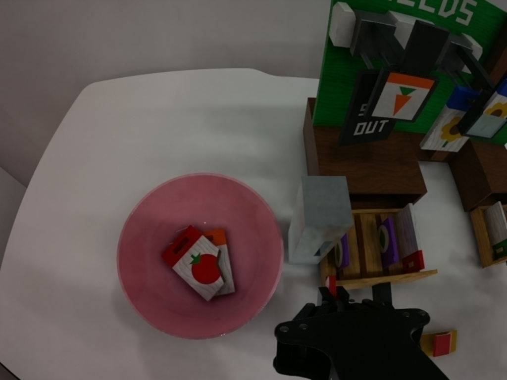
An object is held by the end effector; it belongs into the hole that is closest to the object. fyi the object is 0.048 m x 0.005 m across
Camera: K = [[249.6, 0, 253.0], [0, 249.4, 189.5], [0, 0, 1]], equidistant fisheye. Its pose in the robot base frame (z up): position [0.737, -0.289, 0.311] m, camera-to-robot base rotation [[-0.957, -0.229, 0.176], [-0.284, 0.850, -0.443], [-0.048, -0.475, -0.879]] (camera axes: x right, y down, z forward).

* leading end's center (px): (329, 278)
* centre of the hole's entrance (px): (322, 249)
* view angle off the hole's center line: 76°
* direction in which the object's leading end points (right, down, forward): [0.03, -0.89, 0.45]
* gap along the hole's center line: 26.0 mm
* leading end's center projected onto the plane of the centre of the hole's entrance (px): (327, 248)
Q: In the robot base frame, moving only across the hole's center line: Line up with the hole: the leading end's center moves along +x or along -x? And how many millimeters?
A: +x, 4.5 mm
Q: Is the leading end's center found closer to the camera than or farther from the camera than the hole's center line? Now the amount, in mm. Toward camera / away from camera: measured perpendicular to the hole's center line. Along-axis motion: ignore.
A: Hard to tell from this view: somewhere between 8.0 mm closer and 7.0 mm farther. I'd look again from closer, or from another side.
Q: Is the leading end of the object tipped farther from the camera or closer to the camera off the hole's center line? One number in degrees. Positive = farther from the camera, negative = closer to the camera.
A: -1
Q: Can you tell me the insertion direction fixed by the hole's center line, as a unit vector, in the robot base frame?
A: [0.26, -0.96, 0.00]
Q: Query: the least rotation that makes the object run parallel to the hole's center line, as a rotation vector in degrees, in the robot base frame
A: [1, 0, 0]
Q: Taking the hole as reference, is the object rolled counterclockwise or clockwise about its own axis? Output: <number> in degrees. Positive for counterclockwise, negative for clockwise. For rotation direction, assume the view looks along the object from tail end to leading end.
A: 9
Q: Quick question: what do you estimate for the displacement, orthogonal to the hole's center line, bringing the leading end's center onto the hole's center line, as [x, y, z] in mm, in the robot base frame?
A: [4.5, 1.2, -1.4]
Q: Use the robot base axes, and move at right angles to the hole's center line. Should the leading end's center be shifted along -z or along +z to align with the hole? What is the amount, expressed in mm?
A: Can't tell exactly from this view: somewhere between 11.0 mm -z and 0.0 mm. I'd look again from closer, or from another side.
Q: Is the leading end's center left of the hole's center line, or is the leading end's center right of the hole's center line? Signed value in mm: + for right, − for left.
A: 4.9
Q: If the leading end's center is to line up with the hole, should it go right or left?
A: left
